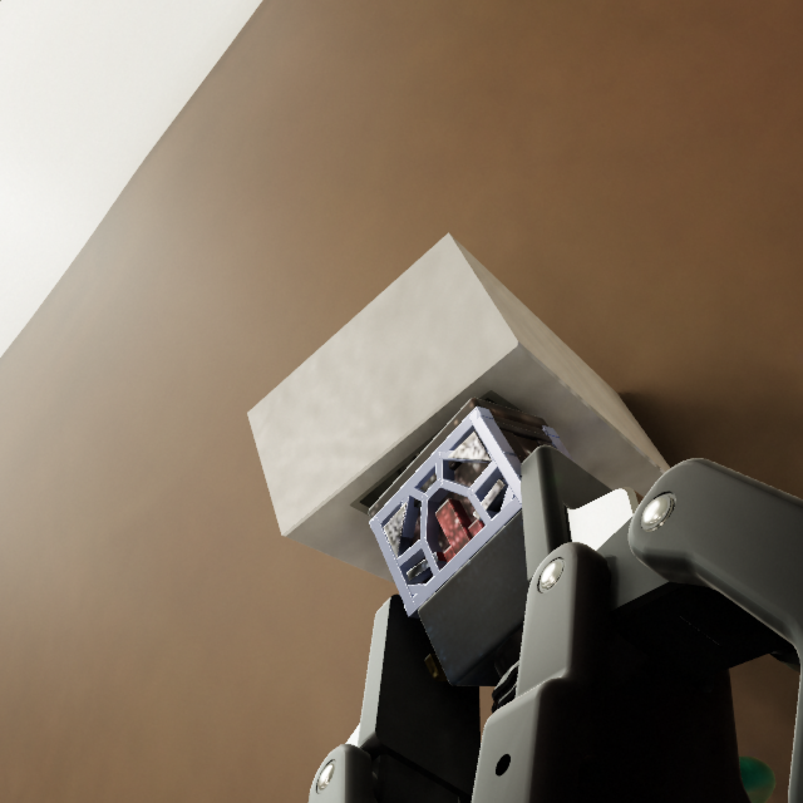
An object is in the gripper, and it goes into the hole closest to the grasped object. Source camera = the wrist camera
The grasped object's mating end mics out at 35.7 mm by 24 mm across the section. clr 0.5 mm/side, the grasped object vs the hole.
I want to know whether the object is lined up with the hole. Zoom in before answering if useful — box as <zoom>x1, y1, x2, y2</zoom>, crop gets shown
<zoom>230, 280, 580, 630</zoom>
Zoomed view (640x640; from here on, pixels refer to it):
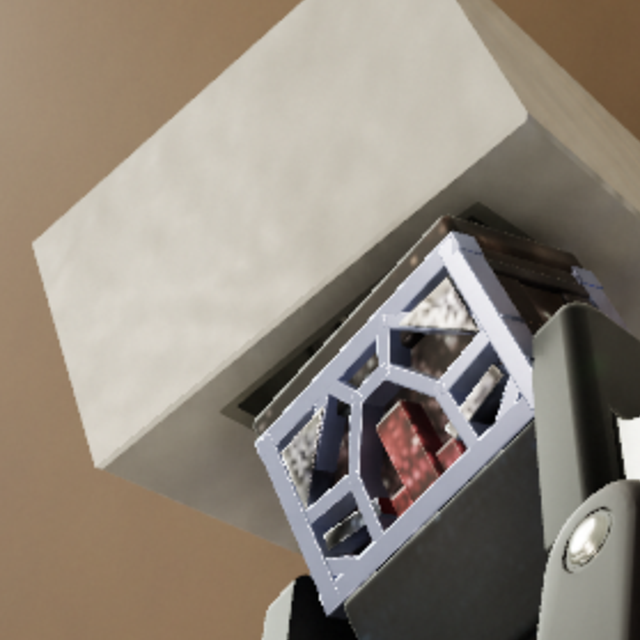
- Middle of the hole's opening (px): (414, 349)
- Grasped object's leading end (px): (410, 336)
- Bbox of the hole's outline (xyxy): [233, 208, 588, 470]
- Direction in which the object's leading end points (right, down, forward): [-0.38, -0.69, 0.61]
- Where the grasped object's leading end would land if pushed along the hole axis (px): (397, 311)
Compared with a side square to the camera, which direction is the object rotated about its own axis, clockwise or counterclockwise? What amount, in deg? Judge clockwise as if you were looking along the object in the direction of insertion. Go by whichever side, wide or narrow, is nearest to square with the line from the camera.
29° counterclockwise
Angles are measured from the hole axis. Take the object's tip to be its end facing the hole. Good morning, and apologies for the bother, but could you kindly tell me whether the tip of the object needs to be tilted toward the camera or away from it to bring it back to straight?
Away
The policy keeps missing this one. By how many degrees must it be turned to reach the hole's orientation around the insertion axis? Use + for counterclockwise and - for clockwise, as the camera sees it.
-11°
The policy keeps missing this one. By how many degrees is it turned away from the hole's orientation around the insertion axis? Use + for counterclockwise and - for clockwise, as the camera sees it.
11°
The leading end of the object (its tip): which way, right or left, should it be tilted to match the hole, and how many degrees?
Right, 3°
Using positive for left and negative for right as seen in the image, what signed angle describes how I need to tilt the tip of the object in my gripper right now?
-3°
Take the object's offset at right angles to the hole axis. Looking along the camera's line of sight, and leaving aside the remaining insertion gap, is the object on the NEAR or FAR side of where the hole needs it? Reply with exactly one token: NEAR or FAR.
NEAR
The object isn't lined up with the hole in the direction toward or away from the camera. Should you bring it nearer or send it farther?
Farther
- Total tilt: 5°
